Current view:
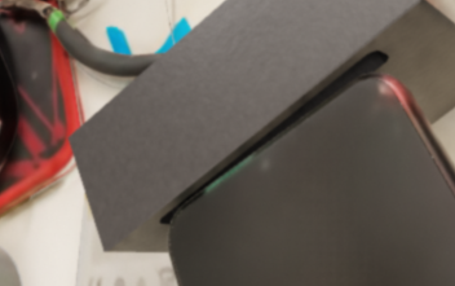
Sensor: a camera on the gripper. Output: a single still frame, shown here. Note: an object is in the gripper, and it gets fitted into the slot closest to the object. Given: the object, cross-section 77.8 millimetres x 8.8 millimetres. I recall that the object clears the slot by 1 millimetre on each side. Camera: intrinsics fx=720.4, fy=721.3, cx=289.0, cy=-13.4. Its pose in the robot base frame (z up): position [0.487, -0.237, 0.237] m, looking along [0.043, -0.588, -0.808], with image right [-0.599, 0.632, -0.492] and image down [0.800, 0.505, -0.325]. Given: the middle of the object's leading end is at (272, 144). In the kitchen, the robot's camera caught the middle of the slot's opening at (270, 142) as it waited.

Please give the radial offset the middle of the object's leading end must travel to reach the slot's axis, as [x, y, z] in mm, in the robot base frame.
[1.6, -0.5, -3.0]

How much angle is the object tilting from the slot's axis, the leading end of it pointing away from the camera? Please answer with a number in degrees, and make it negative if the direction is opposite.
5

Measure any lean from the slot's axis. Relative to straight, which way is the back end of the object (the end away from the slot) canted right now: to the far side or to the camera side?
Camera side

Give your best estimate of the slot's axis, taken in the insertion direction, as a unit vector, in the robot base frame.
[-0.29, -0.96, 0.00]

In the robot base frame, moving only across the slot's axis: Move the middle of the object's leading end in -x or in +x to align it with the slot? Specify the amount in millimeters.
+x, 1.6 mm

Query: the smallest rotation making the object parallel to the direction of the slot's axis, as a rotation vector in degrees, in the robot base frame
[-5, 2, 1]

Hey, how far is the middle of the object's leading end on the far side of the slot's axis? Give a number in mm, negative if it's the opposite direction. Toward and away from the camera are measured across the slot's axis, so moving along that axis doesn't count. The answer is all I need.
-3.4

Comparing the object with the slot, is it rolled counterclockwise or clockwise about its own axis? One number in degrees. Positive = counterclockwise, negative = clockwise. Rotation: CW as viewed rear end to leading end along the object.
-2

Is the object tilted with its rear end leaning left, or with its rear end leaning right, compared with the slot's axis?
Left

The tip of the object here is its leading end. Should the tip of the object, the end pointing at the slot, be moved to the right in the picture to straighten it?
No
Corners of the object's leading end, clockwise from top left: (168, 211), (367, 65), (381, 75), (187, 215)
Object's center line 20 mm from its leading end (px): (301, 211)
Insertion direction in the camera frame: [-0.43, -0.71, 0.55]
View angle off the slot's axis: 66 deg
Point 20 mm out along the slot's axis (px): (302, 207)
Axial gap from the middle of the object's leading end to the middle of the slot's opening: 2.3 mm
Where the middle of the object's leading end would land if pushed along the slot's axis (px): (269, 137)
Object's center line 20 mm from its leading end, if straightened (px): (306, 211)
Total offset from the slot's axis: 3.4 mm
